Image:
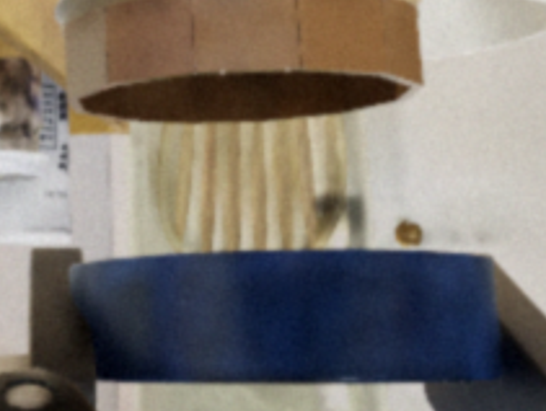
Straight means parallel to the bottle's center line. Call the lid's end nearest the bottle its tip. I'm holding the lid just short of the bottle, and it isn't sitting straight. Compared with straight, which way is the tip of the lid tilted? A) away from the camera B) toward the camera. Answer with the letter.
A
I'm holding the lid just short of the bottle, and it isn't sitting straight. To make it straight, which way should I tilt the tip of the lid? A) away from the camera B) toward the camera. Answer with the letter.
B
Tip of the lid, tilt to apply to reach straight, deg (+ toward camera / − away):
3°
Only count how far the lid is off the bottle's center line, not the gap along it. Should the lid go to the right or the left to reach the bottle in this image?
The left
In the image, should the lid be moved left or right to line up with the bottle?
Left
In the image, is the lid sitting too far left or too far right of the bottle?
Right
